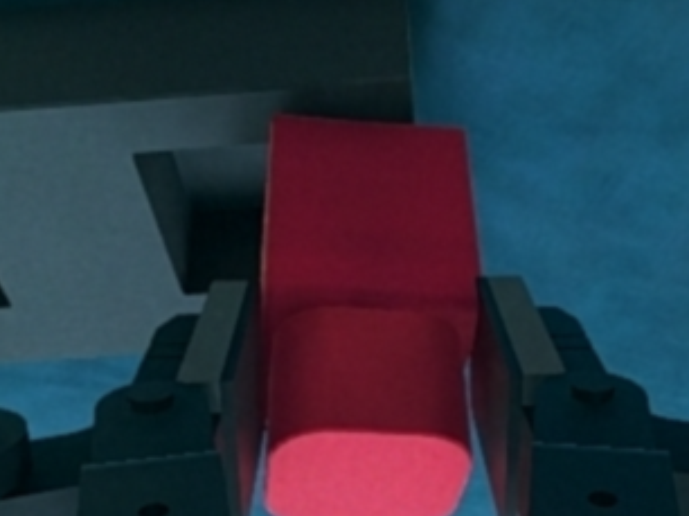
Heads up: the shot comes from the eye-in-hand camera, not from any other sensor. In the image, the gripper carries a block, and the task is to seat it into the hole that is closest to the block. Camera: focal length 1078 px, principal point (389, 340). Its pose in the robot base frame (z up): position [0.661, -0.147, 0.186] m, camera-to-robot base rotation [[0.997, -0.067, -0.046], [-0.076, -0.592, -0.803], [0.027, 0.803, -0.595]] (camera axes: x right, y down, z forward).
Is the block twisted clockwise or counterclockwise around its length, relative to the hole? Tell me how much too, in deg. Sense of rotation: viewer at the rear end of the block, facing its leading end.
13° clockwise
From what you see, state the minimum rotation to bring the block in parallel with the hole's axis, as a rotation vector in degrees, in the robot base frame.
[1, 0, 0]
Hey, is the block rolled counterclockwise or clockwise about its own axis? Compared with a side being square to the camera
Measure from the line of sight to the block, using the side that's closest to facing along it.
Clockwise
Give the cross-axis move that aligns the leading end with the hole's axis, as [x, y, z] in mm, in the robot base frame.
[-17.8, -6.9, 0.0]
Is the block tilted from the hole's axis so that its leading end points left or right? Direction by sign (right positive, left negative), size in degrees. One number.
0
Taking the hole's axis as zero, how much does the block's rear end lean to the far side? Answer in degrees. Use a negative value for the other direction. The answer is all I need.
-1
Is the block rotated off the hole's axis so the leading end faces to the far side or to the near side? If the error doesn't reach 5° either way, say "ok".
ok
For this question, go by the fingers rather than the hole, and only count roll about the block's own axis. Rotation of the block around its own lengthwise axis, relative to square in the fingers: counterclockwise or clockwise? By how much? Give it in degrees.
8° clockwise
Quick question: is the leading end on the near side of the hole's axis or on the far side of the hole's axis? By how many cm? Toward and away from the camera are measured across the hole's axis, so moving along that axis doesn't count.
0.95 cm to the near side
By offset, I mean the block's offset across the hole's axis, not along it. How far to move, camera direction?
9.5 mm away from the camera.
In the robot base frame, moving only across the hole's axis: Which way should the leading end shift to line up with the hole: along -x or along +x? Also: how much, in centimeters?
1.78 cm -x
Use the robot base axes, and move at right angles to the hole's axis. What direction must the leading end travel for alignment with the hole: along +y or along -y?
-y
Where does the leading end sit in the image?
(359, 189)
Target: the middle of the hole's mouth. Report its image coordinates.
(262, 222)
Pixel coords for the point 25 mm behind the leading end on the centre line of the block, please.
(362, 302)
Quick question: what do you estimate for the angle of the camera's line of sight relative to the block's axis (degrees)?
45
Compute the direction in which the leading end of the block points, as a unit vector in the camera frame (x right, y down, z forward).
[-0.03, -0.80, 0.60]
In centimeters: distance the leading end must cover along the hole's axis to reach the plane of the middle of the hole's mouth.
0.03 cm
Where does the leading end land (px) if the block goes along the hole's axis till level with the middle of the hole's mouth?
(359, 187)
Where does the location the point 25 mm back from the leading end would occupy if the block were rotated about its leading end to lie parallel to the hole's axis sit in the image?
(360, 303)
